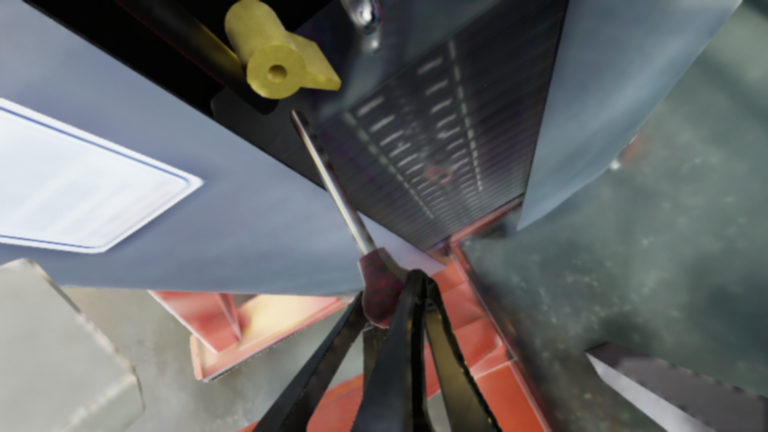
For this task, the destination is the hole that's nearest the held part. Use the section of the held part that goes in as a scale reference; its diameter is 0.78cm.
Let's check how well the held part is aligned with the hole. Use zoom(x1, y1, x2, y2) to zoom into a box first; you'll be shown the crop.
zoom(230, 50, 350, 170)
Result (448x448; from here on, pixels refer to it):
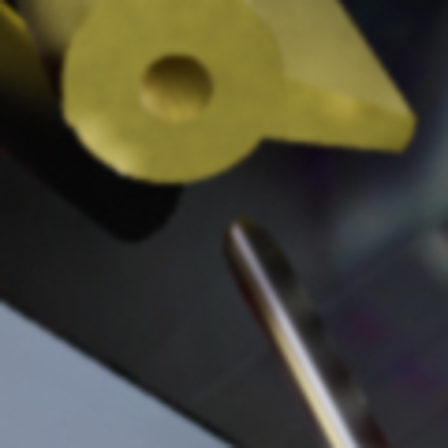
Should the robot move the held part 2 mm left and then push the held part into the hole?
No. That move goes the wrong way. Swing the held part's rear end 8° towards the camera, pivoting on its leading end. Shift the held part 2 mm right. Then push it straight in.
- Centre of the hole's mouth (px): [177, 88]
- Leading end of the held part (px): [238, 228]
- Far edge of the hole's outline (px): [192, 118]
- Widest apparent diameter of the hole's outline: 73 px
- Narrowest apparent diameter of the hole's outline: 66 px
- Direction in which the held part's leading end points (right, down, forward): [-0.48, -0.83, 0.28]
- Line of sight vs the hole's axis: 35°
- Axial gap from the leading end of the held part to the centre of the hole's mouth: 32 mm
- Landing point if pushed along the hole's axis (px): [170, 97]
